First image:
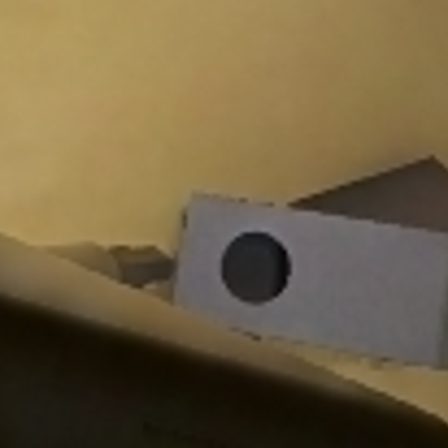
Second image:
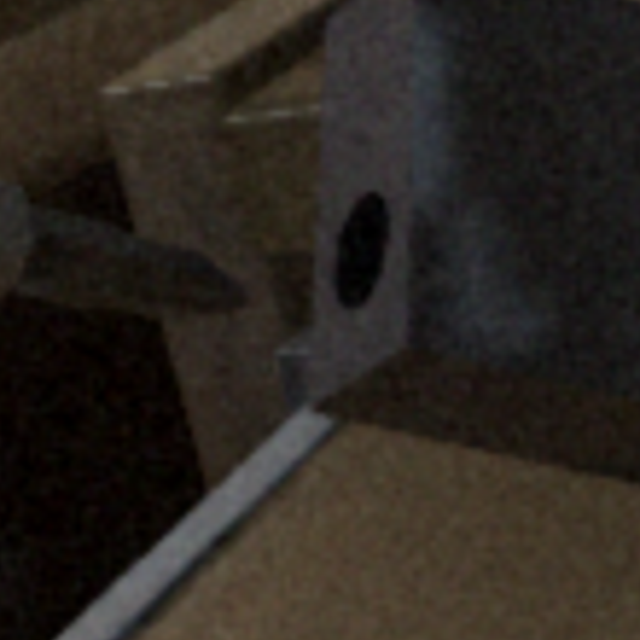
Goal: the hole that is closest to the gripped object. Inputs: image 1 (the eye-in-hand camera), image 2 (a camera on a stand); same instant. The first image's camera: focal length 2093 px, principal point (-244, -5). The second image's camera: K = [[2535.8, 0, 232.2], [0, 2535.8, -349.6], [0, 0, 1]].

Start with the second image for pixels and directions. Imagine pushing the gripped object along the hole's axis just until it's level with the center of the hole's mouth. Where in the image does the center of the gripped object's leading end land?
(366, 330)

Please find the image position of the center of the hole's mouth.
(360, 250)

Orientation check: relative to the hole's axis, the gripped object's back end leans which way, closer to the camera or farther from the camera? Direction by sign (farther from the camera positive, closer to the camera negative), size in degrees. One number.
-9

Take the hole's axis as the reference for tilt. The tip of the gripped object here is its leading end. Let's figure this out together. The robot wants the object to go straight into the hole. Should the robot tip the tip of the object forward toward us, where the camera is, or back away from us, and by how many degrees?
Forward toward us, 9 degrees.

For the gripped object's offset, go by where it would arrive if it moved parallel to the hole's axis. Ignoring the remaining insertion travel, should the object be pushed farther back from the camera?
Yes.

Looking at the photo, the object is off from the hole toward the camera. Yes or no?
Yes

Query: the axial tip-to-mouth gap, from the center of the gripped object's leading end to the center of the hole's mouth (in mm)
11 mm

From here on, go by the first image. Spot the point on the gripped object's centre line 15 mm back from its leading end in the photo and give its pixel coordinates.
(115, 272)

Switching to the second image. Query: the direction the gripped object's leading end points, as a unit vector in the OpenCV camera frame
[0.83, 0.32, 0.45]

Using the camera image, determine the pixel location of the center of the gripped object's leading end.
(241, 300)

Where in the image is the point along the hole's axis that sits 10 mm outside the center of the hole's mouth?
(253, 224)

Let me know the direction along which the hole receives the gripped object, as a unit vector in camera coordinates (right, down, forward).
[0.90, 0.29, 0.31]

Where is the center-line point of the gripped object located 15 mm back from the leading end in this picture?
(80, 262)

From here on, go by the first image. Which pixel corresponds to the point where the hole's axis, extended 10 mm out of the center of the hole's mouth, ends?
(227, 263)

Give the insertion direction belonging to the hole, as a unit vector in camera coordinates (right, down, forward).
[0.56, 0.17, 0.81]

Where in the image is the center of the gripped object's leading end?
(169, 264)

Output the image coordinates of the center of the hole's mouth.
(255, 267)

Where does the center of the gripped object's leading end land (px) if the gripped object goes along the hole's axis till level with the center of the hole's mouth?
(202, 269)
